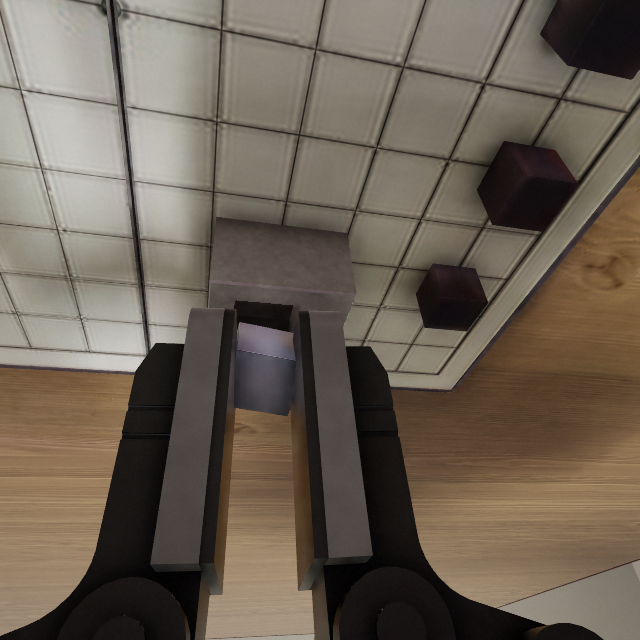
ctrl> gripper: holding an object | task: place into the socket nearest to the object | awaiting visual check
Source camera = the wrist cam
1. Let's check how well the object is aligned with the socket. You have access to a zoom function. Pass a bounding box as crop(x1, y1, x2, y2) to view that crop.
crop(170, 230, 360, 420)
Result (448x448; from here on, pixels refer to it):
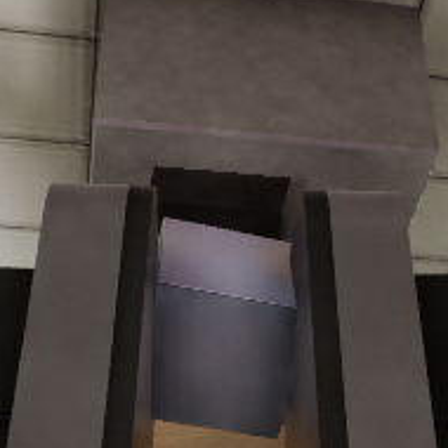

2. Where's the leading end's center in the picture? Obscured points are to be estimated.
(219, 292)

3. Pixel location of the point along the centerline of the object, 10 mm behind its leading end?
(220, 359)

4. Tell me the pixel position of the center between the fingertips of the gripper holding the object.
(223, 344)

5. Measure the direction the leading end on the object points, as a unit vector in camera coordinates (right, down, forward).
[-0.11, -0.41, 0.90]

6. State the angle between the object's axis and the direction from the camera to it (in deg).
28°

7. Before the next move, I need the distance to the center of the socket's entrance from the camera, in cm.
9.4 cm

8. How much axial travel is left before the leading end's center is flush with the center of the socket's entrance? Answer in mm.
7 mm

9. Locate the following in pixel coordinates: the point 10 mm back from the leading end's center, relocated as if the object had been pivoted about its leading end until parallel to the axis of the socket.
(218, 404)

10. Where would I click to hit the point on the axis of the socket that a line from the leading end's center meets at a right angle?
(221, 292)

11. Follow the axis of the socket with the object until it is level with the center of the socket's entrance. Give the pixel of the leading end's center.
(220, 220)

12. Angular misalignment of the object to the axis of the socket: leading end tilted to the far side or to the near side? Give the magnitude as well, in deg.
Far side, 27°

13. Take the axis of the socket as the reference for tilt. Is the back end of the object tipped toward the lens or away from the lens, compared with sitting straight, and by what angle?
Toward the lens, 27°

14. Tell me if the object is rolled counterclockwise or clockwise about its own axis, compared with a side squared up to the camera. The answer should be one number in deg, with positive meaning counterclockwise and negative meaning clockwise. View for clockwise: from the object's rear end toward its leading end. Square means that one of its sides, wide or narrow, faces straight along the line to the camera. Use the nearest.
-14

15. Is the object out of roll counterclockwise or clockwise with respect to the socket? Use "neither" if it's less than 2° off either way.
Clockwise

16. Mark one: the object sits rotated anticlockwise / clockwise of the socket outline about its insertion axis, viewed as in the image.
clockwise
